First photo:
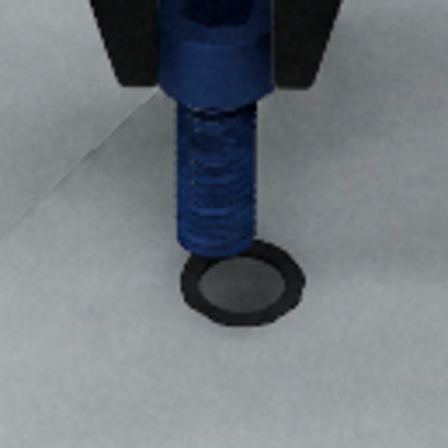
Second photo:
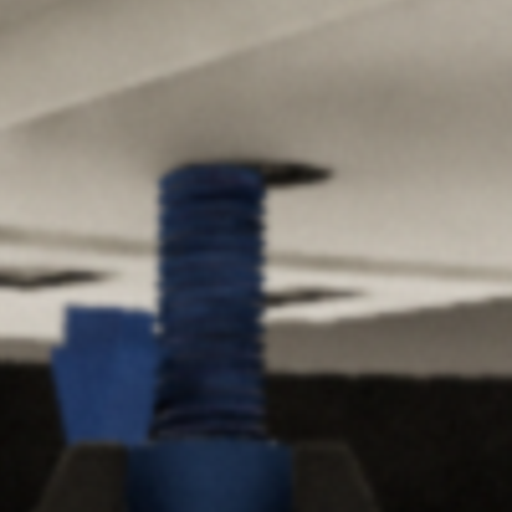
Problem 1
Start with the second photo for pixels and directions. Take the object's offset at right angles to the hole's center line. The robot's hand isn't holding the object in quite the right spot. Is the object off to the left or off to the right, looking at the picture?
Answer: It's off to the left.
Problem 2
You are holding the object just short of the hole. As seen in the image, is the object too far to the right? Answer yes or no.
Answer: No
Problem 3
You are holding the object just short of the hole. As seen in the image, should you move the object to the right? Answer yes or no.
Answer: Yes
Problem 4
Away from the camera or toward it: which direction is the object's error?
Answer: Toward the camera.
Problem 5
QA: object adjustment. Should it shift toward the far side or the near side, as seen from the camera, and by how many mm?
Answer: Far side, 5.0 mm
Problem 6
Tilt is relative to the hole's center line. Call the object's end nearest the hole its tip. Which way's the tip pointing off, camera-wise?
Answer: Away from the camera.
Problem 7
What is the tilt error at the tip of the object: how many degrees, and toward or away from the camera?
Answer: 8° away from the camera
